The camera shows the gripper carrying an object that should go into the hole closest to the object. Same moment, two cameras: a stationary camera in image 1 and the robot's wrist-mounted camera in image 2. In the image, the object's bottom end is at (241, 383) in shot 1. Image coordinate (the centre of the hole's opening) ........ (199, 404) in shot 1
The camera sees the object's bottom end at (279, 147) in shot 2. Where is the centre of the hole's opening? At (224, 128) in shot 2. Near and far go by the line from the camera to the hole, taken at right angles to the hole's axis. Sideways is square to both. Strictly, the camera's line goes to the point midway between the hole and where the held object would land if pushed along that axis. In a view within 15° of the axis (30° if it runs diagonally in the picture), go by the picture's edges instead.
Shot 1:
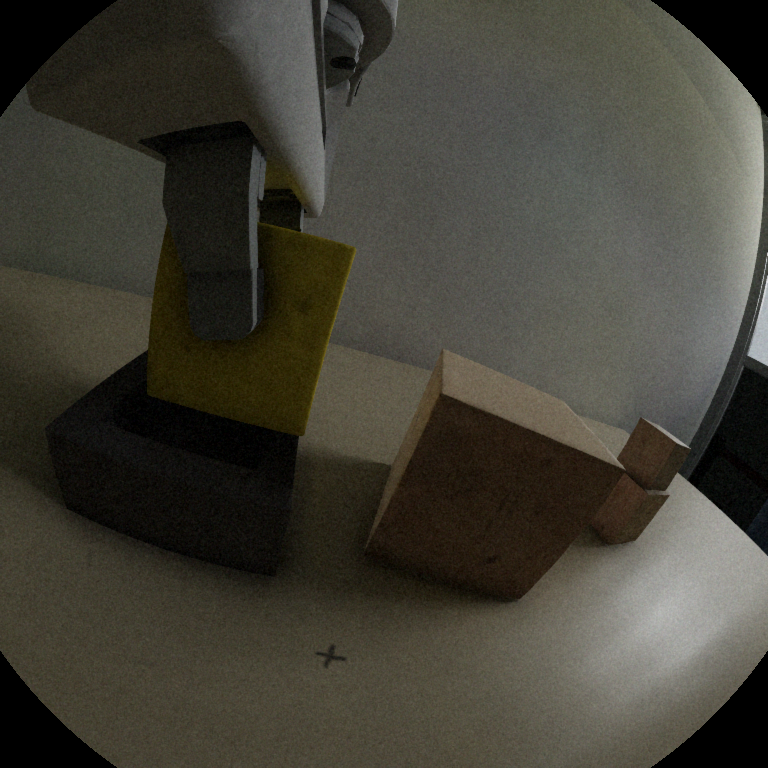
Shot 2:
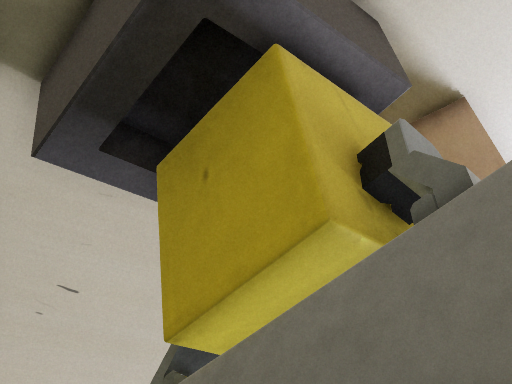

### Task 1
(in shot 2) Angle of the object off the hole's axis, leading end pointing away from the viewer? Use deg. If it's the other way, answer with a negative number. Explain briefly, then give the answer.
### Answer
If it were straight, the object would be seen about 47° from end-on
It's seen about 46° from end-on
Its tail end leans 47 - 46 = 1° toward the viewer, so its leading end points away from the viewer
Answer: 1

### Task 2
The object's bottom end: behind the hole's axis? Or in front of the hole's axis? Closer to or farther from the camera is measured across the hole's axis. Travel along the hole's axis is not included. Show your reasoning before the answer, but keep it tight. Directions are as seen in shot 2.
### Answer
Shot 2: leading end at (279, 147), hole at (224, 128)
Shot 1: leading end at (241, 383), hole at (199, 404)
Let g be the gap along the axis, d the offset away from shot 2's camera, and s the offset to the right in shot 2
s ≈ 16.8 mm
In shot 2 it looks 9.6 mm out along the axis: 0.69 g + 0.72 d - 0.05 s = 9.6
In shot 1 it looks 10.4 mm out along the axis: 0.86 g - 0.43 d + 0.27 s = 10.4
Solving: g = 9.5 mm, d = 5.4 mm
Answer: Behind
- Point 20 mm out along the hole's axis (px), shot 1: (204, 359)
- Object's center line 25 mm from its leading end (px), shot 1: (252, 326)
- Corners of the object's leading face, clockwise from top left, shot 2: (275, 40), (401, 129), (282, 223), (155, 165)
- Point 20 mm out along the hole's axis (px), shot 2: (232, 171)
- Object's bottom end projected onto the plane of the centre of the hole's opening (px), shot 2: (274, 128)
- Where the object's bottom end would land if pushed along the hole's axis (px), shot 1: (238, 403)
